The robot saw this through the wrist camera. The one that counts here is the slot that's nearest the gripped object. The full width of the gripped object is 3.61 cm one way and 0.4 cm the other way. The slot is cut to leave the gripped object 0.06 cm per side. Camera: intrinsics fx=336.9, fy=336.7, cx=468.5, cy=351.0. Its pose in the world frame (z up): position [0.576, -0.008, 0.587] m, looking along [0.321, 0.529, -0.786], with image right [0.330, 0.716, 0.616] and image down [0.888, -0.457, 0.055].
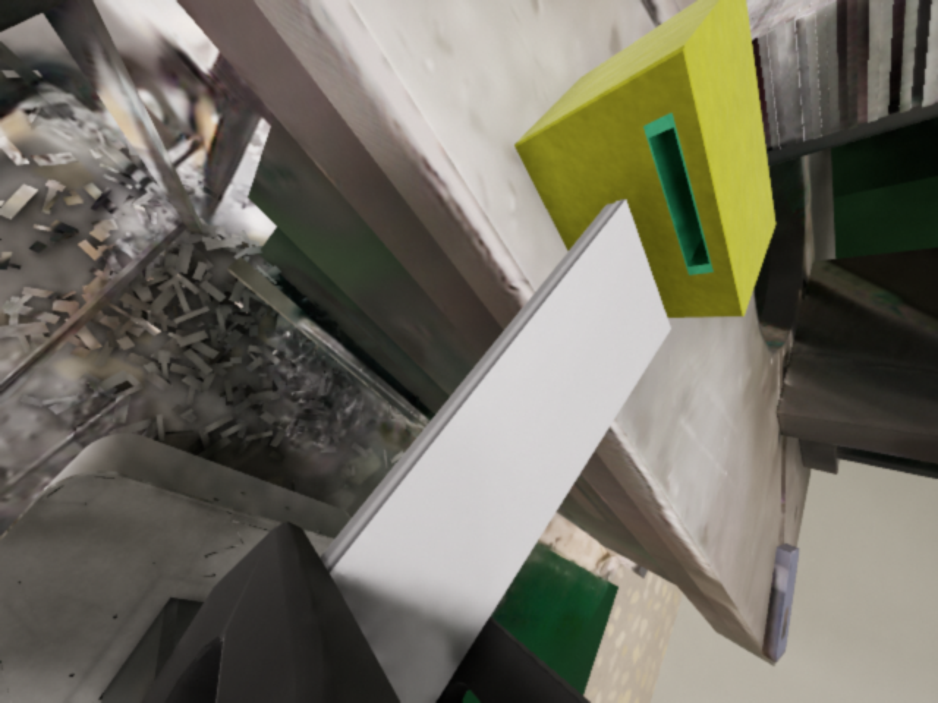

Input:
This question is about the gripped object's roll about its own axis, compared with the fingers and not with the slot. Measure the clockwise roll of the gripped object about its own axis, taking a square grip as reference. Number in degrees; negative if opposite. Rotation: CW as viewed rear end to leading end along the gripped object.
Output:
2
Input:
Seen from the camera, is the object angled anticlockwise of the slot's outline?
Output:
No
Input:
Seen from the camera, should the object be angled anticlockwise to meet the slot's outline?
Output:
Yes
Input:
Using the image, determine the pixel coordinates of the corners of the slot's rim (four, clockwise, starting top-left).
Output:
(648, 137), (673, 127), (709, 264), (687, 266)
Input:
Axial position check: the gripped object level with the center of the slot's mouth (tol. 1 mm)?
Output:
no
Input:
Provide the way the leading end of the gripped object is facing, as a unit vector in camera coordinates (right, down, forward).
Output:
[0.62, -0.74, 0.27]
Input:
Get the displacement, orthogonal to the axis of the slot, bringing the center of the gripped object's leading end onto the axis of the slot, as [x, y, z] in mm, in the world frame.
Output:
[0.2, 0.1, 0.6]
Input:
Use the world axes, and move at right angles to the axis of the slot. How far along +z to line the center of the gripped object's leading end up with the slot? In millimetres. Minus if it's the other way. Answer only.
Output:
1
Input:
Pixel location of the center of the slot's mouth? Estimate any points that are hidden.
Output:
(681, 206)
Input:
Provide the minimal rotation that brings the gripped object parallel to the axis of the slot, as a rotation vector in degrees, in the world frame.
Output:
[-7, -3, -1]
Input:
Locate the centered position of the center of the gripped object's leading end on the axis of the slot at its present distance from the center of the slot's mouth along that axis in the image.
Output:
(645, 272)
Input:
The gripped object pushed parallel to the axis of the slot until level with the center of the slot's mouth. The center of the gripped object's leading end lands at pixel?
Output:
(678, 206)
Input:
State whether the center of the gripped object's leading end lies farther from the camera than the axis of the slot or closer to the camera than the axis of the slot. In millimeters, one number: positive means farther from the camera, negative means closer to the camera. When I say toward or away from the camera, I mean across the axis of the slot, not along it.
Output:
0
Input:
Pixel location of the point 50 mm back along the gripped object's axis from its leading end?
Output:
(511, 458)
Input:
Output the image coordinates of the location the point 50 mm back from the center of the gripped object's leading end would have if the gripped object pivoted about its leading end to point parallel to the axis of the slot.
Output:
(535, 468)
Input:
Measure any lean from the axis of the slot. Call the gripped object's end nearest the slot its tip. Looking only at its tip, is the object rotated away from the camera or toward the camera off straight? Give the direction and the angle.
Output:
Toward the camera, 5°
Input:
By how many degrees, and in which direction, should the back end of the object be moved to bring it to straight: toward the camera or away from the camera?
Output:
5°, toward the camera
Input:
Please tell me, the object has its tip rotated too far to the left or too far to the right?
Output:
Too far to the right.
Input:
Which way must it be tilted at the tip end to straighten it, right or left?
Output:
left
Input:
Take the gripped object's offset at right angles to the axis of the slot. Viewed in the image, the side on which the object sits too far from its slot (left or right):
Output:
Left
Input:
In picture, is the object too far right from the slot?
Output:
No
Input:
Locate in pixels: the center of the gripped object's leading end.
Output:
(642, 272)
